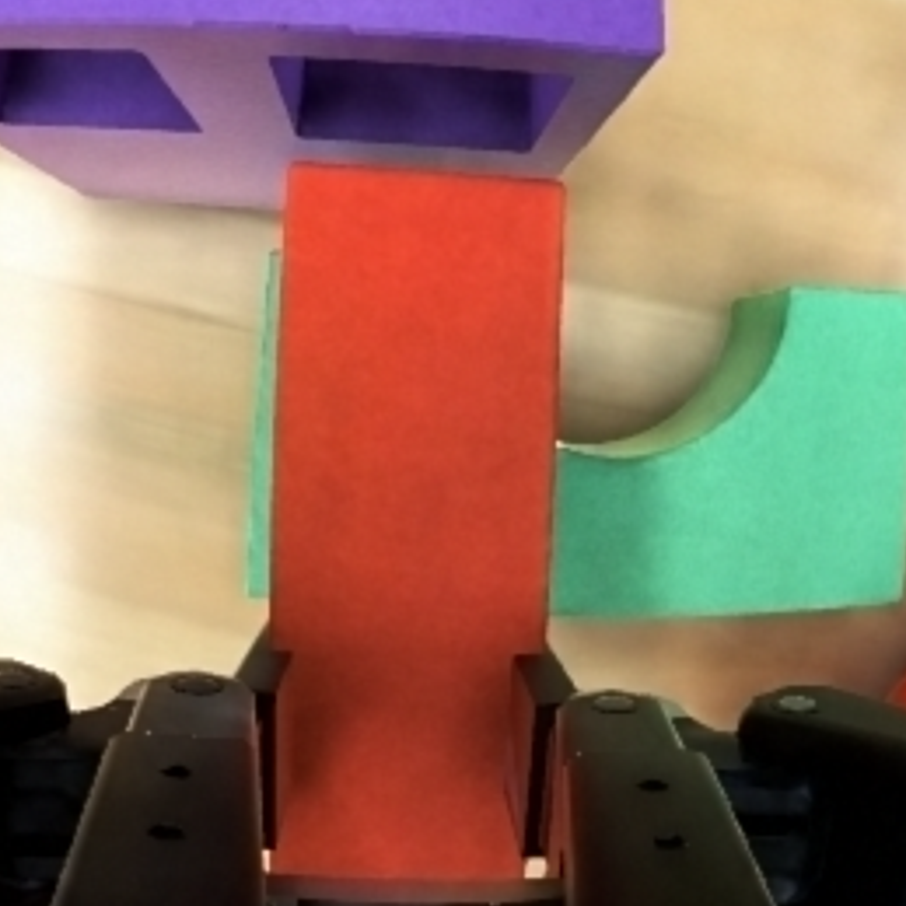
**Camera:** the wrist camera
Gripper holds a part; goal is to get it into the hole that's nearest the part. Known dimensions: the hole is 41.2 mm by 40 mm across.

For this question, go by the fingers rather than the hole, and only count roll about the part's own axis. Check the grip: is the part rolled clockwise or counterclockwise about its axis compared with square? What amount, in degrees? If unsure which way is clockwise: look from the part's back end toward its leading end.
6° clockwise
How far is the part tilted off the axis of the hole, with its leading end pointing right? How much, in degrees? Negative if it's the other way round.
-1
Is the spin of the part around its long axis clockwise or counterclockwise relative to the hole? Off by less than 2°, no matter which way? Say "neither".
Clockwise
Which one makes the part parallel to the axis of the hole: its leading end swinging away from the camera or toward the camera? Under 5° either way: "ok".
ok
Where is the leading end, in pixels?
x=411, y=192
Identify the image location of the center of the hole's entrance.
x=416, y=110
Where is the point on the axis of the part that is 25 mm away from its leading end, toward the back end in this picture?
x=402, y=361
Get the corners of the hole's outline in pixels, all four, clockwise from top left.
x=263, y=55, x=577, y=76, x=529, y=153, x=297, y=138
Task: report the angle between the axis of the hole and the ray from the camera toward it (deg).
73
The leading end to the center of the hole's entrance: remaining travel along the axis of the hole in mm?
11.8 mm
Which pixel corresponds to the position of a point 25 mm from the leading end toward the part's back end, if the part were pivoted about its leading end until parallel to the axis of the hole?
x=400, y=361
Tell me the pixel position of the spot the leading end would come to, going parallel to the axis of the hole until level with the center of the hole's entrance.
x=416, y=116
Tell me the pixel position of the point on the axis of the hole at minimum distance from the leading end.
x=411, y=188
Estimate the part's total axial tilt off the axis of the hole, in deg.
1
